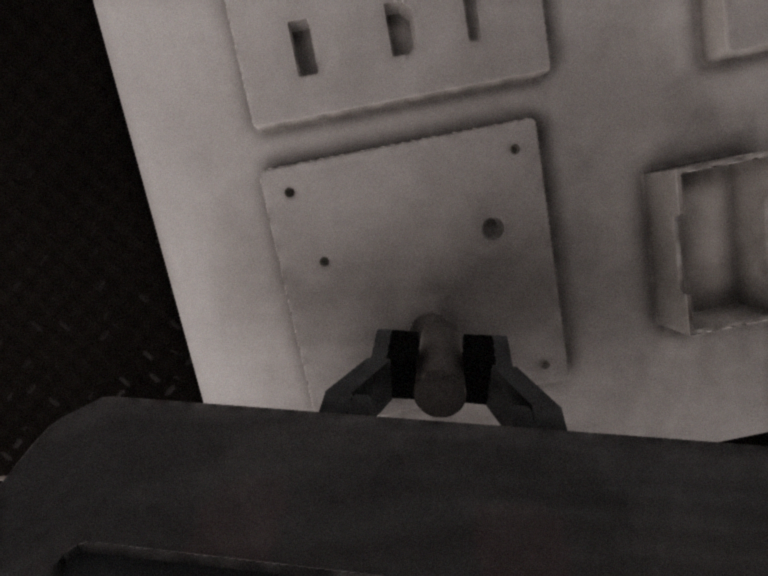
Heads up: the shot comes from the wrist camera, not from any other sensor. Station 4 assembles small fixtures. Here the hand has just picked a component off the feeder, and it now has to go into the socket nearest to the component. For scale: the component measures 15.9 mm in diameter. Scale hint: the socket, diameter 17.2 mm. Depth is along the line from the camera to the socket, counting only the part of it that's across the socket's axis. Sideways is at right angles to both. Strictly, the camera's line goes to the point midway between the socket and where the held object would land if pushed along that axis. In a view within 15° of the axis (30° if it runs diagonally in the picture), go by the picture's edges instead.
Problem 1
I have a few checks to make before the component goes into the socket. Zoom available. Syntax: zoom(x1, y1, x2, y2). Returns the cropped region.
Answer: zoom(380, 280, 530, 430)
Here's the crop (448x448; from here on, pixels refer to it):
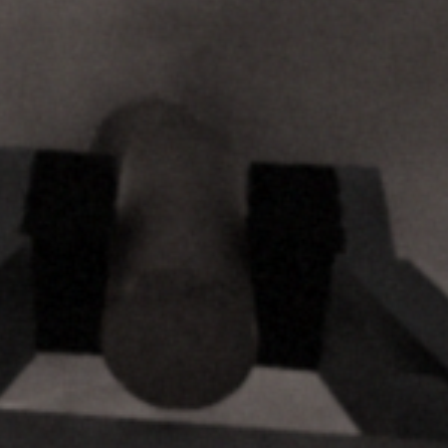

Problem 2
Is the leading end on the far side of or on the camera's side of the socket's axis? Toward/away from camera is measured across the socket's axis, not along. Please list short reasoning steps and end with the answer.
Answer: Leading end at (180, 171), socket at (151, 157)
Gap along the axis ≈ 5.5 mm
Pushed straight in, it lands at (174, 160)
Its miss has a component of 14.1 px away from the camera
Scale that way ≈ 6.91 px/mm
Offset = 14.1 / 6.91 = 2.0 mm
=> Far side

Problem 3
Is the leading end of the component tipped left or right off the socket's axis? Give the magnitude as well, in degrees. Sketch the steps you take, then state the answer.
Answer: Leading end at (180, 171)
30 mm back along its center line: (179, 262)
If it were straight, that would be at (222, 241)
The difference has a component of 48.2 px left
At about 8.75 px/mm, that's 48.2 / 8.75 = 5.5 mm
Its back end leans asin(5.5 / 30) = 11° that way, so its leading end points right
=> 11 deg right

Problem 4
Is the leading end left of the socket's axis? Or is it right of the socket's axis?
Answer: Right
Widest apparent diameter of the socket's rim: 123 px
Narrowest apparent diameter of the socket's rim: 118 px
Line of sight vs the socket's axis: 17 deg
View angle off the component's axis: 20 deg
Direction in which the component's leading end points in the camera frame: [0.12, -0.25, 0.96]
